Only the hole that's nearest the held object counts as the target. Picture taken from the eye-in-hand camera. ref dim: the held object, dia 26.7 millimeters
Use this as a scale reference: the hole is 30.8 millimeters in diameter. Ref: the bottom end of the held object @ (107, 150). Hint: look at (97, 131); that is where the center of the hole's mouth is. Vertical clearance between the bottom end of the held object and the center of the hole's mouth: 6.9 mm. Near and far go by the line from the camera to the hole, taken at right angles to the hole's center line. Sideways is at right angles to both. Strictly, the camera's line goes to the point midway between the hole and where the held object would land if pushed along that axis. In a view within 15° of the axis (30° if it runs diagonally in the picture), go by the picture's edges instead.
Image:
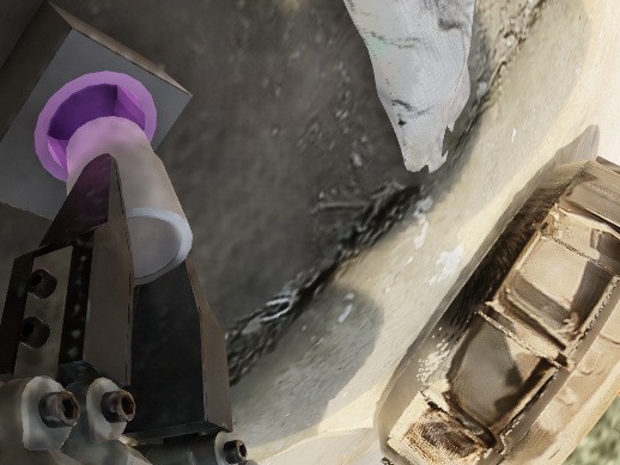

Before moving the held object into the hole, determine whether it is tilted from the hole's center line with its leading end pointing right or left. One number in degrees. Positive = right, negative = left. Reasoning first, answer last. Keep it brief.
Leading end at (107, 150)
30 mm back along its center line: (127, 221)
If it were straight, that would be at (151, 210)
The difference has a component of 25.6 px left
At about 4.05 px/mm, that's 25.6 / 4.05 = 6.3 mm
Its rear end leans asin(6.3 / 30) = 12° that way, so its leading end points right
So: 12
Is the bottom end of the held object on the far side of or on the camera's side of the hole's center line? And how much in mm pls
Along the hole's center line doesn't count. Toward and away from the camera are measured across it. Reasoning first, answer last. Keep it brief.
Leading end at (107, 150), hole at (97, 131)
Gap along the axis ≈ 6.9 mm
Pushed straight in, it lands at (99, 139)
Its miss has a component of 7.6 px away from the camera
Scale that way ≈ 2.72 px/mm
Offset = 7.6 / 2.72 = 2.8 mm
So: Far side, 2.8 mm
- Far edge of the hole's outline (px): (121, 163)
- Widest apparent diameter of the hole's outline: 103 px
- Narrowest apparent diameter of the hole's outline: 85 px
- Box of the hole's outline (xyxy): [47, 84, 145, 175]
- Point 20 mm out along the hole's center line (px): (123, 165)
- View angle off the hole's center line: 35°
